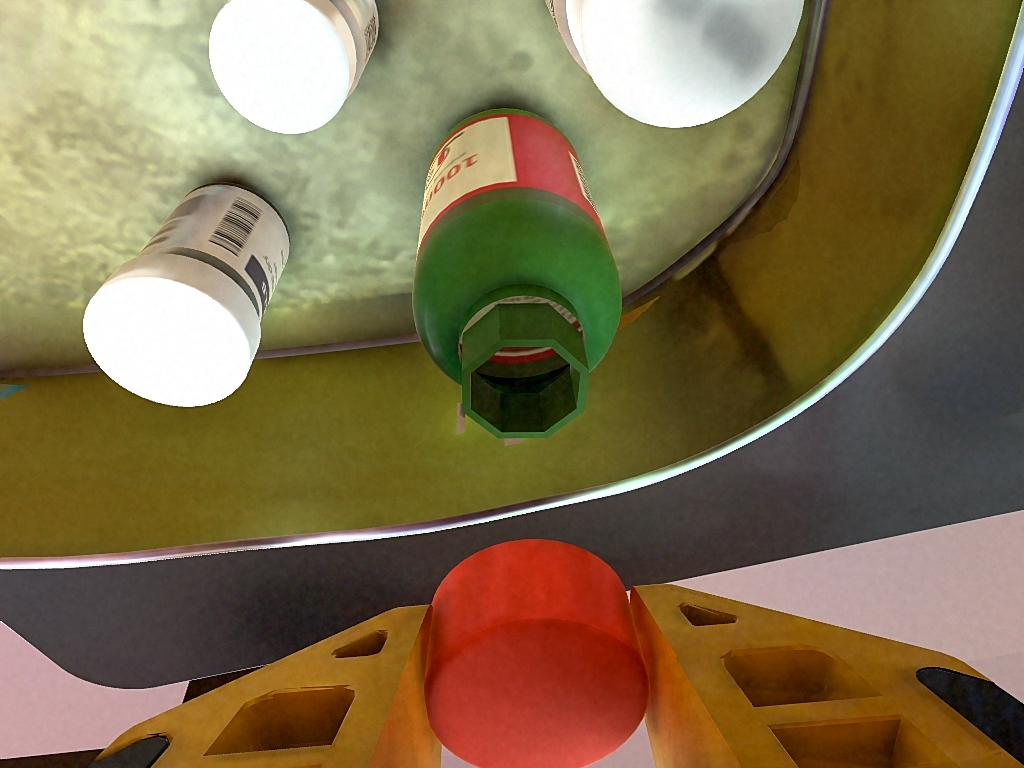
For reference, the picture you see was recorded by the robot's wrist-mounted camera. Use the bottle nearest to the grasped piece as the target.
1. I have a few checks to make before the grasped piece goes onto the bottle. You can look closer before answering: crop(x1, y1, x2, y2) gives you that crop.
crop(210, 138, 840, 768)
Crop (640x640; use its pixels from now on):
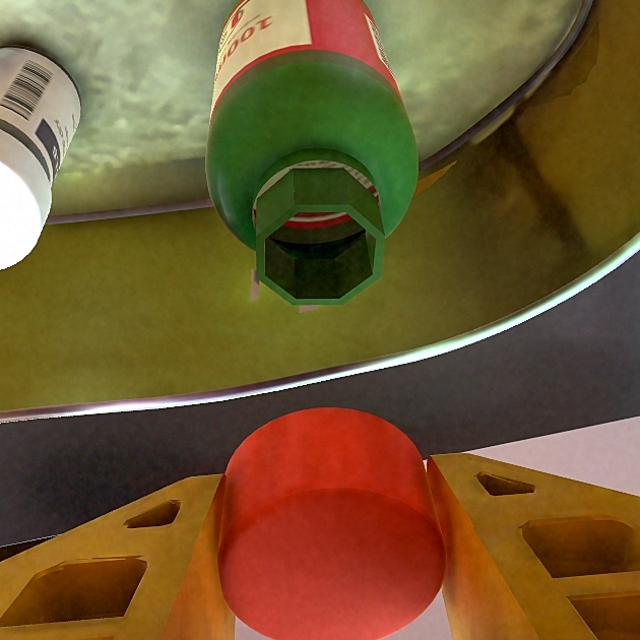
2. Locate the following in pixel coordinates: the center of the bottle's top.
(319, 258)
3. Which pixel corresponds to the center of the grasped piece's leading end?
(325, 485)
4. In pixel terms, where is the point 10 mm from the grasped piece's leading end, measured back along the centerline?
(329, 545)
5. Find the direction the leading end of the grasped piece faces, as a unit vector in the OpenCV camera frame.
[-0.04, -0.44, 0.90]
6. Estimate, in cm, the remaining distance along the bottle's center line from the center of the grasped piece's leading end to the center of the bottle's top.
3.4 cm
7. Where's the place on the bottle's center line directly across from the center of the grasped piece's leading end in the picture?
(336, 426)
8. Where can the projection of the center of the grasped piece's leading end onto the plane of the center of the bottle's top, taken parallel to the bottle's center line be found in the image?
(311, 314)
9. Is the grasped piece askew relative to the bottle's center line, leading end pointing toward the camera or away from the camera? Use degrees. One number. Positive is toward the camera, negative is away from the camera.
-11
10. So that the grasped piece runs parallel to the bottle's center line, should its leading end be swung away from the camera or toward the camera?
toward
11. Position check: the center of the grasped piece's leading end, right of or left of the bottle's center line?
left
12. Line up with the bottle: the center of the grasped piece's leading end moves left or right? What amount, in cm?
0.2 cm right
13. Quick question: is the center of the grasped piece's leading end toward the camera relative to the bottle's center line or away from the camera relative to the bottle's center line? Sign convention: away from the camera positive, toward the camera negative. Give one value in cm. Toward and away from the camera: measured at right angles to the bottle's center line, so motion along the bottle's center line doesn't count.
1.2
